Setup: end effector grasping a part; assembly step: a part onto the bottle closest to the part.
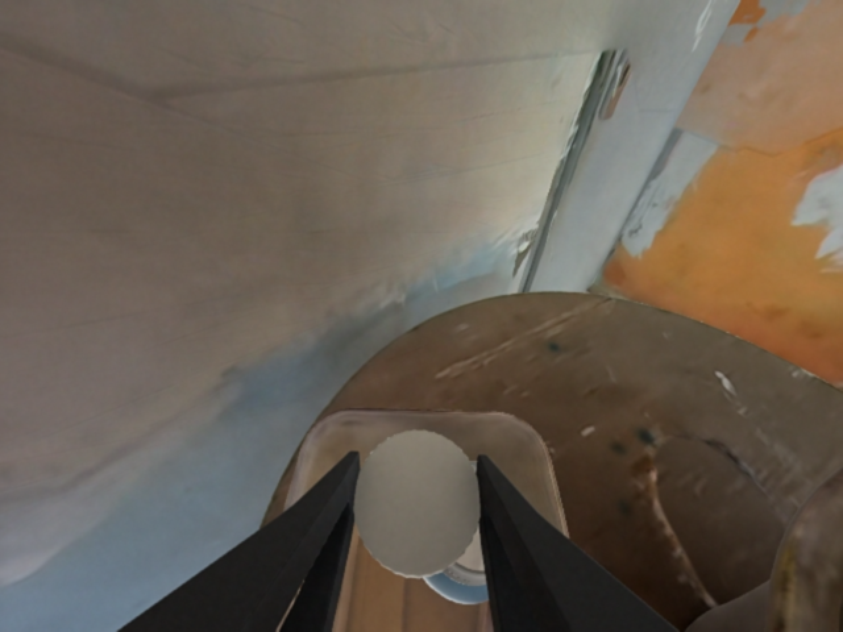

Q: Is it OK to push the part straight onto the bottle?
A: No. Move the part 20.7 mm right and 2.8 mm down in the image. Then slide it straight on.
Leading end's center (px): [417, 501]
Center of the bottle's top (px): [476, 512]
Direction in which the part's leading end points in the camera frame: [-0.01, 0.67, 0.74]
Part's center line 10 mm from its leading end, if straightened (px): [417, 495]
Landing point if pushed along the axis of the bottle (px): [417, 503]
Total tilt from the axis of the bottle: 0°
